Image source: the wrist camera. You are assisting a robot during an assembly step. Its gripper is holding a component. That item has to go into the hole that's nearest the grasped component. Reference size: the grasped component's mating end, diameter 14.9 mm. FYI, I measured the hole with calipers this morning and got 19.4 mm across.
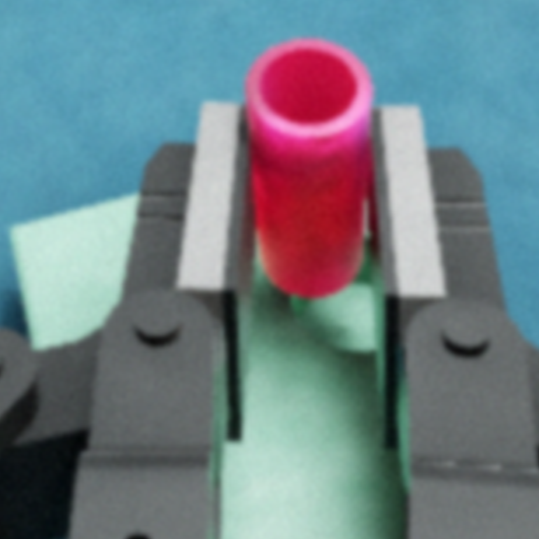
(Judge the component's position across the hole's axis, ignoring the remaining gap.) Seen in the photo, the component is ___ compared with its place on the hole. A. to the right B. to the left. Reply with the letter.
B
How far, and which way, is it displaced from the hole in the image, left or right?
7 mm left
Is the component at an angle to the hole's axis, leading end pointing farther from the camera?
yes
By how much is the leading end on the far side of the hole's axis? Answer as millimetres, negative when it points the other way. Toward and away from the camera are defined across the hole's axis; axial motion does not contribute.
2
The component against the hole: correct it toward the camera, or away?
toward the camera
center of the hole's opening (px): (359,290)
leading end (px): (310,255)
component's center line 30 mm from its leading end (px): (308,114)
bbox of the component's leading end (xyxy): [259, 210, 362, 302]
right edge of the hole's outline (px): (429,290)
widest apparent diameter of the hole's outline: 139 px
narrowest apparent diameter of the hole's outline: 115 px
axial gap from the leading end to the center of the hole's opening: 4 mm
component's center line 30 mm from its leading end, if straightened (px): (302,95)
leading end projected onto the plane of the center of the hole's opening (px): (312,276)
